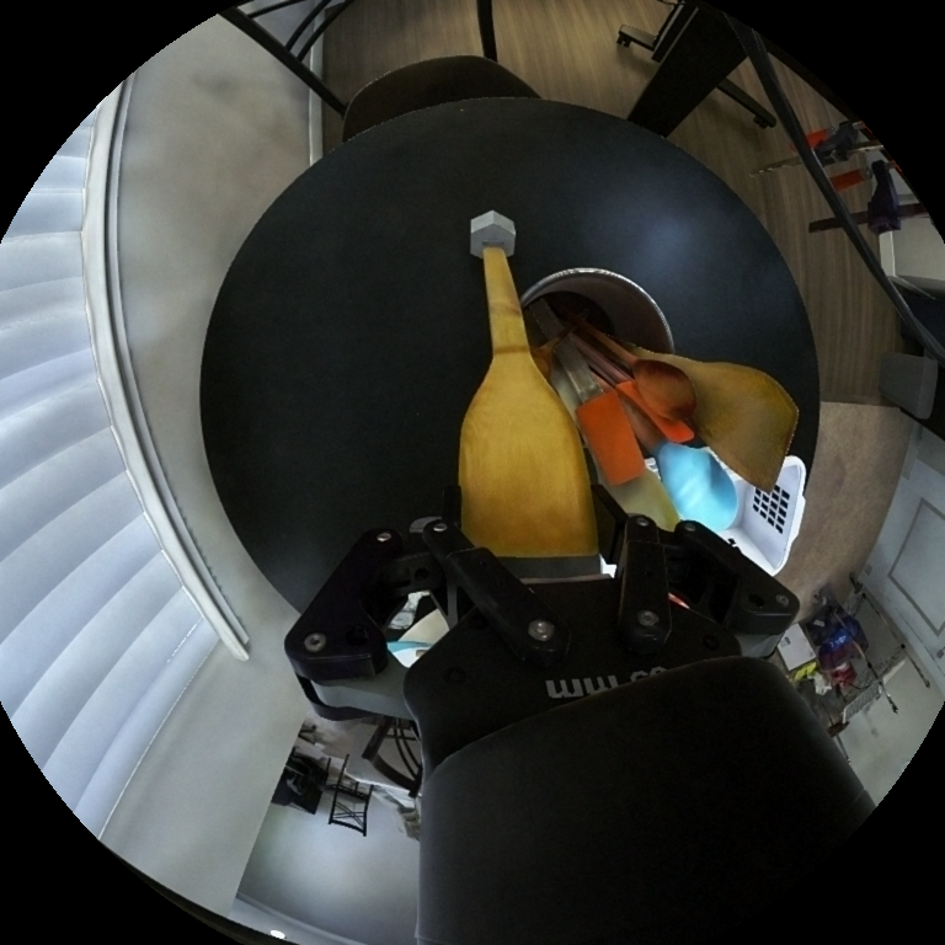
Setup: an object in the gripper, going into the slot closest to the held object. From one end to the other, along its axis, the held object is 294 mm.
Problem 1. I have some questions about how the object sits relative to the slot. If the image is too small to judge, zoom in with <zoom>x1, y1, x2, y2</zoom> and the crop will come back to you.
<zoom>430, 170, 560, 300</zoom>
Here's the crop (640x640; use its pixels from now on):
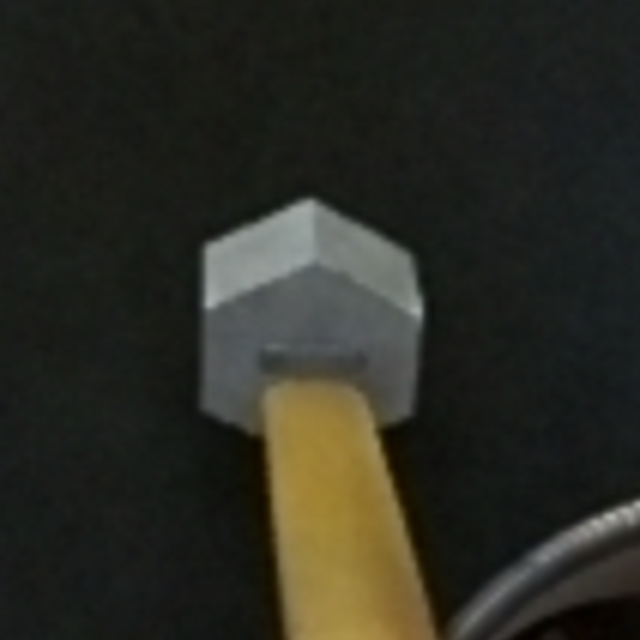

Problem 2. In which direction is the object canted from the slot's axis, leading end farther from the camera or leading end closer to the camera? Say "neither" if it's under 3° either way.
Farther

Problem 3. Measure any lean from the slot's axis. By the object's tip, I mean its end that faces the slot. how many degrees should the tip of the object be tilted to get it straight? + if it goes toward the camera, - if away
+7.8°

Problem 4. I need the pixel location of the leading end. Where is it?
[312, 391]

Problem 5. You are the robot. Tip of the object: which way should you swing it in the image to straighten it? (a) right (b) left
a

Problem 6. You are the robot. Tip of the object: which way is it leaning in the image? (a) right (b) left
b

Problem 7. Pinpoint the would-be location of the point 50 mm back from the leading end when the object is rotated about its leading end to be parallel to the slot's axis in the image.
[323, 529]

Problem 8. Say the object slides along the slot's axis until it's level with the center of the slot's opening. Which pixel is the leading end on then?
[309, 361]

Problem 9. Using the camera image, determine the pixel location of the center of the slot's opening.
[310, 362]

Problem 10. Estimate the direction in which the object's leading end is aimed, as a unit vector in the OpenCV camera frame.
[-0.02, -0.85, 0.53]

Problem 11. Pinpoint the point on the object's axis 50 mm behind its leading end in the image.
[329, 497]

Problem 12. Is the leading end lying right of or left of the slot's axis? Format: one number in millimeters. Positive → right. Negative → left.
-0.2

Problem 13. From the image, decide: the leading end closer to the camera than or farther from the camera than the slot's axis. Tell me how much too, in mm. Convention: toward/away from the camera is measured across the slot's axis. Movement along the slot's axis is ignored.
Closer, 0.3 mm
